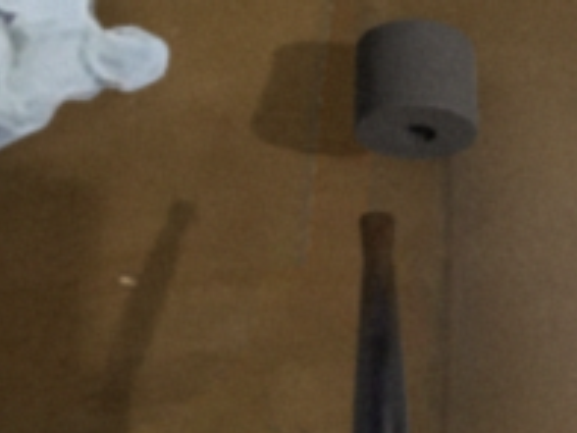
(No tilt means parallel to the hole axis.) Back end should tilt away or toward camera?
away
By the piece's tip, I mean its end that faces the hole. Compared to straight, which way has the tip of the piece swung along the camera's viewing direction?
Away from the camera
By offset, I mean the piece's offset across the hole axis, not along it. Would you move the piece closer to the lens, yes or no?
No
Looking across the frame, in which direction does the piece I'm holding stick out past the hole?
To the left.
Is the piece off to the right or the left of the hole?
It's off to the left.
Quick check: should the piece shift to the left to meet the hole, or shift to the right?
It should shift to the right.
